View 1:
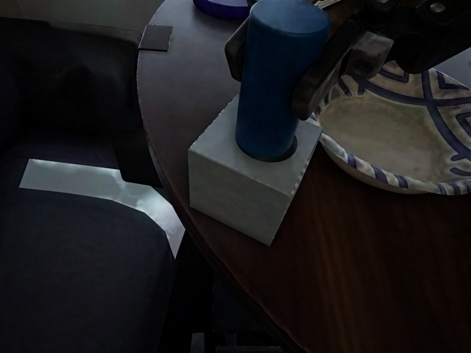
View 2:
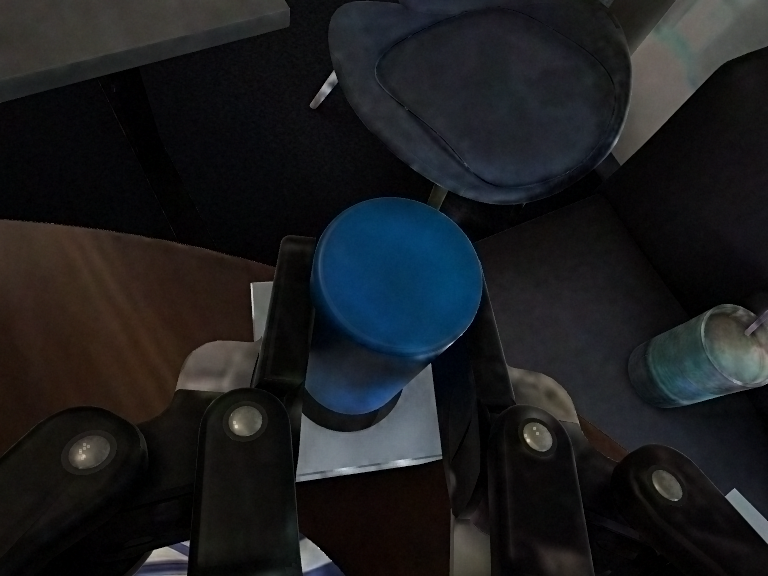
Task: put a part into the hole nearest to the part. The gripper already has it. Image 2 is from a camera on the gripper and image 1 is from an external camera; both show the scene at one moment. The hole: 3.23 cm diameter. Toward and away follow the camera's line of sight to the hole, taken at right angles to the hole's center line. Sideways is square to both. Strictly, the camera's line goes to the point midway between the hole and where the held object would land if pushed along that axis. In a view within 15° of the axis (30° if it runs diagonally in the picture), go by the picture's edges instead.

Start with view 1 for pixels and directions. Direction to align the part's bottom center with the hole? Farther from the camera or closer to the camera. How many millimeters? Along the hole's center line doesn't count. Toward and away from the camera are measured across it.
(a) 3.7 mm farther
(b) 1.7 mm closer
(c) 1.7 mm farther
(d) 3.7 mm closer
c
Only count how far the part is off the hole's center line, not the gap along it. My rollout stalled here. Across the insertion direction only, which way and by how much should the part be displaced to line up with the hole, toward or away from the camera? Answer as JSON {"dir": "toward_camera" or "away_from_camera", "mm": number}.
{"dir": "away_from_camera", "mm": 1.7}
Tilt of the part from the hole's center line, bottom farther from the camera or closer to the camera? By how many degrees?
Farther, 1°
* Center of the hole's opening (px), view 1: (266, 138)
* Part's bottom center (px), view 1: (263, 136)
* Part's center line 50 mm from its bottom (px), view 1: (285, 41)
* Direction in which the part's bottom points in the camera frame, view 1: [-0.09, 0.61, 0.79]
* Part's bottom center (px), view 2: (351, 360)
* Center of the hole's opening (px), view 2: (346, 370)
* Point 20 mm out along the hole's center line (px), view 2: (357, 351)
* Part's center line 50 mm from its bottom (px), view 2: (389, 291)
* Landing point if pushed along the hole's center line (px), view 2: (350, 362)
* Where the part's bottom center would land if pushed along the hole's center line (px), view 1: (262, 140)
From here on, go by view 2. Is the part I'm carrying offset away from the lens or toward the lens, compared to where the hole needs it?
It's offset away from the lens.
